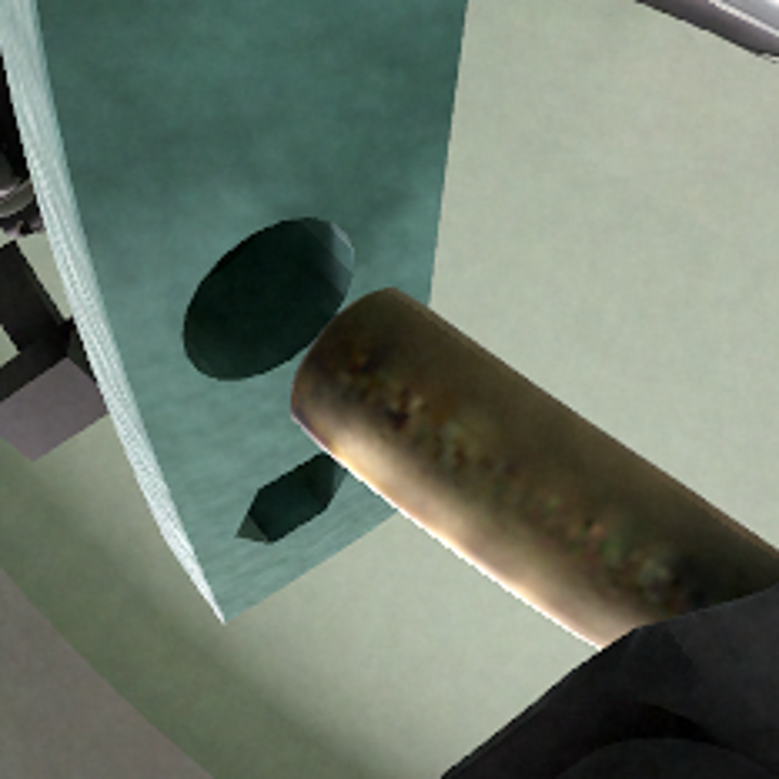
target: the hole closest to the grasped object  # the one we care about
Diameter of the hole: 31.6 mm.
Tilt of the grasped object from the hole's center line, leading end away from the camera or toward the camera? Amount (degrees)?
toward, 13°
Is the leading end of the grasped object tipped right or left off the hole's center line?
left
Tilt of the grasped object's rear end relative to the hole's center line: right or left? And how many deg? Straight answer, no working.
right, 8°
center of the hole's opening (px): (272, 303)
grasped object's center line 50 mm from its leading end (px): (619, 552)
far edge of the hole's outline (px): (310, 344)
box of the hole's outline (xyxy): [182, 218, 354, 380]
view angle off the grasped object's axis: 72°
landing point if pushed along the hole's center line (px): (289, 295)
